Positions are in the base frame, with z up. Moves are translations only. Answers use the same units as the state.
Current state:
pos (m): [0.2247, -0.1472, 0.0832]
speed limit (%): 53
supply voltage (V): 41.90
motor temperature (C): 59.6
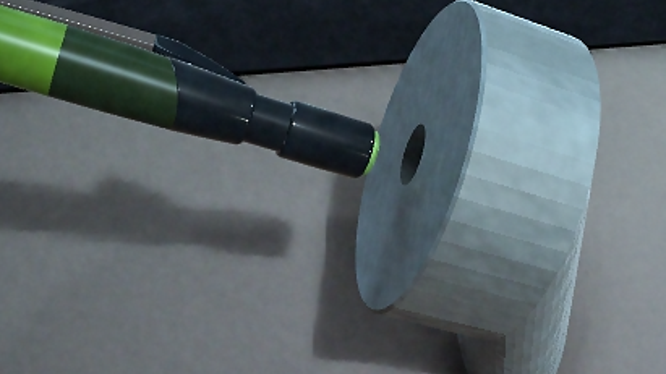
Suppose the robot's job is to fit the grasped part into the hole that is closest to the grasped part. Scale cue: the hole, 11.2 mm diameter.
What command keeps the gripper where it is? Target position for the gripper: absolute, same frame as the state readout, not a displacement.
[0.2247, -0.1472, 0.0832]
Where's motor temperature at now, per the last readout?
59.6 C
